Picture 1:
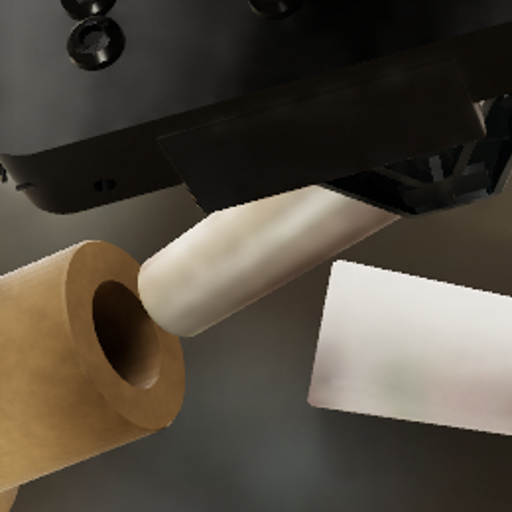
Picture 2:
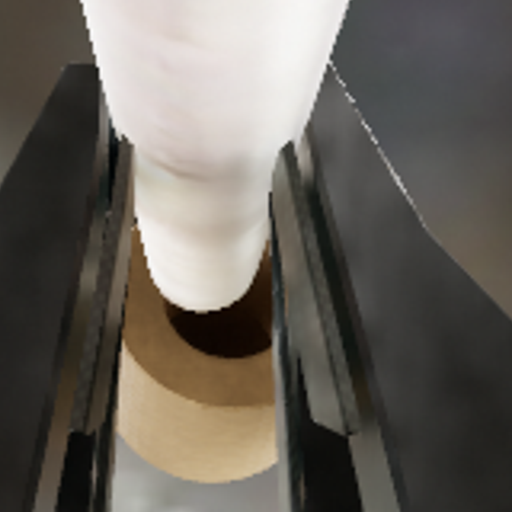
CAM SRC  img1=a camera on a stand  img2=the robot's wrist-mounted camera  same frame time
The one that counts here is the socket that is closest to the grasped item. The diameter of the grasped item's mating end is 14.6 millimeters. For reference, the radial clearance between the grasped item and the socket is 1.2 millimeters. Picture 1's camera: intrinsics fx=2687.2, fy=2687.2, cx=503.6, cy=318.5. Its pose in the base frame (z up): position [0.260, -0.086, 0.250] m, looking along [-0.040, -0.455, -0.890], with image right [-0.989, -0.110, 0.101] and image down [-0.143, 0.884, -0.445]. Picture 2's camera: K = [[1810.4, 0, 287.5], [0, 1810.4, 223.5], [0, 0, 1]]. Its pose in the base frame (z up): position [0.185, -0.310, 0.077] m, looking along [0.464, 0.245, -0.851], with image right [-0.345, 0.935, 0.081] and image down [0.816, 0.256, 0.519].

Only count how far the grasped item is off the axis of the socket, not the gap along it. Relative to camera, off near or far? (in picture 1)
Far
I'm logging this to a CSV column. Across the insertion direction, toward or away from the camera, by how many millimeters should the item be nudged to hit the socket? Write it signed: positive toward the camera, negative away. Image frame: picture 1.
3.5
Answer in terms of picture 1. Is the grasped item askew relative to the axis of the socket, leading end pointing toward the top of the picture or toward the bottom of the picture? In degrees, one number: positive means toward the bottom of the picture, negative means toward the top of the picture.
9
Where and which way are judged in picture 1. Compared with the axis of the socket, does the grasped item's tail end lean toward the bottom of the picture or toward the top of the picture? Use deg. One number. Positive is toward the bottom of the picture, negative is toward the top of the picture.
-9
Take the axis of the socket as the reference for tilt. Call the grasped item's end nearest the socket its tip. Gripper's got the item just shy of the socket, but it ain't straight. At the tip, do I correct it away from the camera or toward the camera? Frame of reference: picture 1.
Toward
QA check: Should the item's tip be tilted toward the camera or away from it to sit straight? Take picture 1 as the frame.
The tip should be tilted 7° toward the camera.
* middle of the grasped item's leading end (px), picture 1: (167, 300)
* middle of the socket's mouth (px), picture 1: (126, 334)
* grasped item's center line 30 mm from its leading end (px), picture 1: (312, 207)
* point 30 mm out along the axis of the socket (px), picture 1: (296, 265)
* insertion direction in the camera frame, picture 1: [-0.87, 0.33, 0.38]
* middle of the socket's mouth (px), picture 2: (230, 294)
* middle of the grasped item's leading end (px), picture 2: (203, 259)
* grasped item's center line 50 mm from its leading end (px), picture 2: (207, 145)
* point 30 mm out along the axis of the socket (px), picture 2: (254, 192)
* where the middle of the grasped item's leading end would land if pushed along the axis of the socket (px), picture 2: (199, 279)
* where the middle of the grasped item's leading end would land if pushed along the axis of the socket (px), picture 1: (131, 314)
